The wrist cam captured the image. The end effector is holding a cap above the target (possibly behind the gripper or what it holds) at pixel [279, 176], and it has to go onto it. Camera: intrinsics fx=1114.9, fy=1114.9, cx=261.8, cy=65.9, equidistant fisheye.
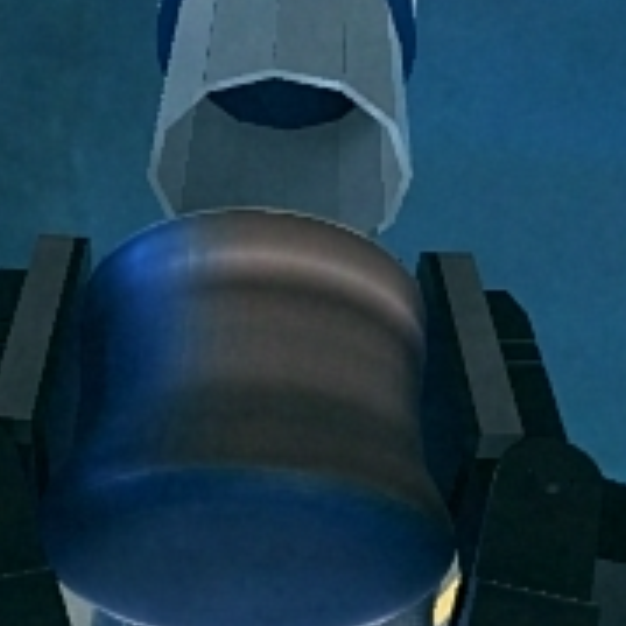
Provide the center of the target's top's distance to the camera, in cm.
17.1 cm

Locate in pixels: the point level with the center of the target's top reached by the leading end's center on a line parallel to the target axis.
(262, 188)

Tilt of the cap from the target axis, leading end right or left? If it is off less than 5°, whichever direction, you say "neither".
neither

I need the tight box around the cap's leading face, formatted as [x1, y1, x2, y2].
[83, 207, 424, 414]

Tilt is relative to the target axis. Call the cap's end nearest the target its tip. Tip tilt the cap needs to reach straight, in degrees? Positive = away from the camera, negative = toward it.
+4°

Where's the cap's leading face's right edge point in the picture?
(424, 329)

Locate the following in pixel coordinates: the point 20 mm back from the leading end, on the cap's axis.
(248, 449)

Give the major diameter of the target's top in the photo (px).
264 px

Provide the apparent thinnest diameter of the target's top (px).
196 px

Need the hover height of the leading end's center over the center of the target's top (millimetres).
28 mm

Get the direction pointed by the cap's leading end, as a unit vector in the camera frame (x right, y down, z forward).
[0.03, -0.64, 0.77]

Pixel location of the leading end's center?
(253, 323)

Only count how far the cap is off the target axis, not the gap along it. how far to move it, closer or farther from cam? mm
closer, 3 mm

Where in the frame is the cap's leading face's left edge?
(83, 313)
